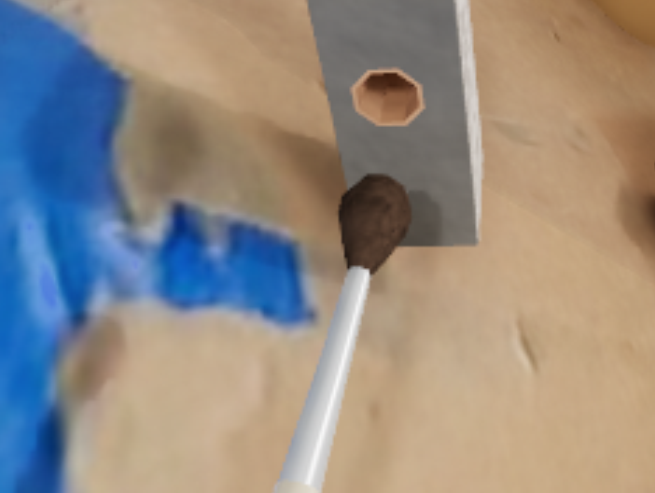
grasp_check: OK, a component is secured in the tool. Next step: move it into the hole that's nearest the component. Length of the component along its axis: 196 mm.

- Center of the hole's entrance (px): (387, 98)
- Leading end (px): (382, 185)
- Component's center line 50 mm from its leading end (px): (312, 439)
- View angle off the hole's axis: 38 deg
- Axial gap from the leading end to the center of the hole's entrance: 2.99 cm
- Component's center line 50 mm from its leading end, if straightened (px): (336, 432)
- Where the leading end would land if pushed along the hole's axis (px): (400, 85)
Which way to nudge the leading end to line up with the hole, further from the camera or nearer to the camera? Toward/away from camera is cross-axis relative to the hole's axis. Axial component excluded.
Further
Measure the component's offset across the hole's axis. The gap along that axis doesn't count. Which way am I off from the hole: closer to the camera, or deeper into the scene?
Closer to the camera.
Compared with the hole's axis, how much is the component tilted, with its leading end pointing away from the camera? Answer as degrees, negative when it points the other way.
-4
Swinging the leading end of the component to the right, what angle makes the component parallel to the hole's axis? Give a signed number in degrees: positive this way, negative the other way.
-3
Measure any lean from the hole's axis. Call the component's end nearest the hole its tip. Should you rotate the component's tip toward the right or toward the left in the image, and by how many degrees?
Toward the left, 3°
